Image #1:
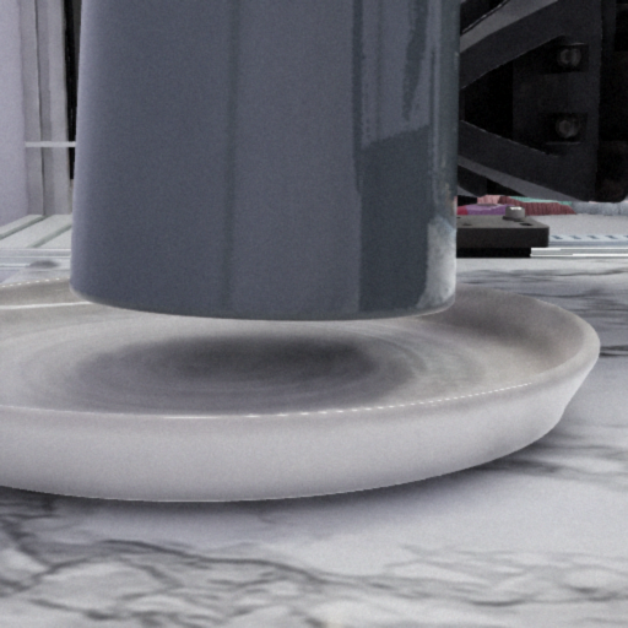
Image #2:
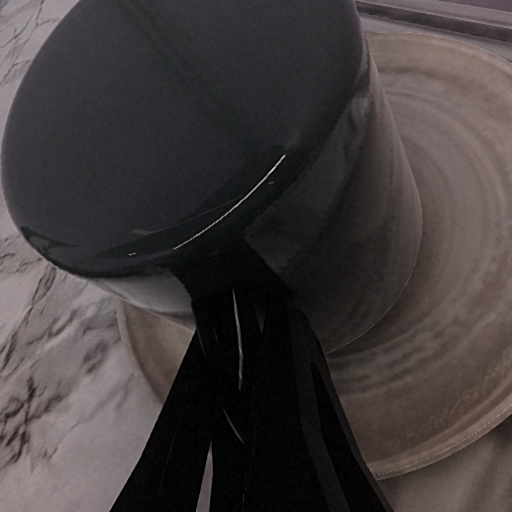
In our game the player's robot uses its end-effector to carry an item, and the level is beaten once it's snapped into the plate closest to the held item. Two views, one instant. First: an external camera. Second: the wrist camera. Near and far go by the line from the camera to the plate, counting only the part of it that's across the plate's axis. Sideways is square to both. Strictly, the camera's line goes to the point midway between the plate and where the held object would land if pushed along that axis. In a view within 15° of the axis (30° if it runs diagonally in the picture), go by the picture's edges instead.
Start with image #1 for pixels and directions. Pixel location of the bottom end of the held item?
(263, 296)
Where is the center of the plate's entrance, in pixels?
(223, 318)
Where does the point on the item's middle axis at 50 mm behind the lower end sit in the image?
(269, 95)
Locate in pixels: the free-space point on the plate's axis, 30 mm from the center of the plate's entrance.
(222, 200)
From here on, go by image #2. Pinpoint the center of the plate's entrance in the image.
(308, 218)
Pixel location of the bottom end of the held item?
(287, 232)
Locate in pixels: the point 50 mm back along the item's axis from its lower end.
(226, 165)
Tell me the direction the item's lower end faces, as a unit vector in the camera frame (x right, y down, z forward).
[0.40, 0.34, 0.85]
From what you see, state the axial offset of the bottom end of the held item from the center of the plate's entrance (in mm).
5.7 mm
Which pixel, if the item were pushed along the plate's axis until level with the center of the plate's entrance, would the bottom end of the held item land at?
(292, 239)
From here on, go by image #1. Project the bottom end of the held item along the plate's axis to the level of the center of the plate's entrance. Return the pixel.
(263, 318)
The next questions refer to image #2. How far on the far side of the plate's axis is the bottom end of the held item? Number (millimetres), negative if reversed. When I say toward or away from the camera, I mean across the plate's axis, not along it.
-3.1
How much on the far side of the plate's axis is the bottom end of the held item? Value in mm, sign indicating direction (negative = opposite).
-3.1
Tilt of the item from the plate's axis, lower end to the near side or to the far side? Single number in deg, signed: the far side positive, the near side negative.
4
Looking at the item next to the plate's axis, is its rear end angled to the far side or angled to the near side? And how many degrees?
near side, 4°
